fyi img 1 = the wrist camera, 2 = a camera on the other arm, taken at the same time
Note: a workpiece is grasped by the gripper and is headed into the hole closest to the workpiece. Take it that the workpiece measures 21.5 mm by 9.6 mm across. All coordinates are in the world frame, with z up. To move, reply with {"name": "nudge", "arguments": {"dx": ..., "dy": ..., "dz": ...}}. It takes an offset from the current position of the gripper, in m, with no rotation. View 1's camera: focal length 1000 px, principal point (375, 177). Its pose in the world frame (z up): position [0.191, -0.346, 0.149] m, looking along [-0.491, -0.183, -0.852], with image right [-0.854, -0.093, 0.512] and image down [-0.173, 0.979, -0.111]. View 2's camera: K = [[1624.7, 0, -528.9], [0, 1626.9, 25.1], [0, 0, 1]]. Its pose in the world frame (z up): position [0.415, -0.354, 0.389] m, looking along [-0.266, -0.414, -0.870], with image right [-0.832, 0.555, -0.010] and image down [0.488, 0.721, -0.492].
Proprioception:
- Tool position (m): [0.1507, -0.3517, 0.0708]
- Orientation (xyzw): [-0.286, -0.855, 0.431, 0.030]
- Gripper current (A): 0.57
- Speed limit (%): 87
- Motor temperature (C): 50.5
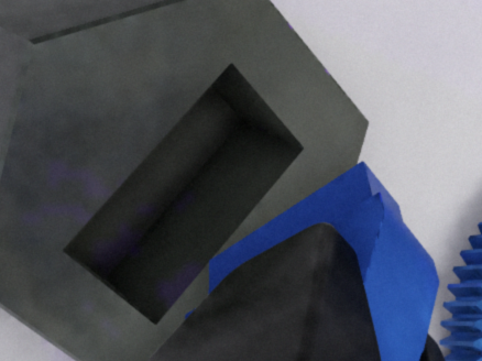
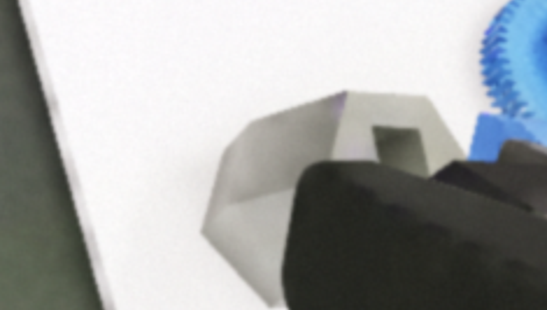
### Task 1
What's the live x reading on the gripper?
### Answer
0.1507 m
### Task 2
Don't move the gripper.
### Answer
{"name": "nudge", "arguments": {"dx": 0.0000, "dy": 0.0000, "dz": 0.0000}}
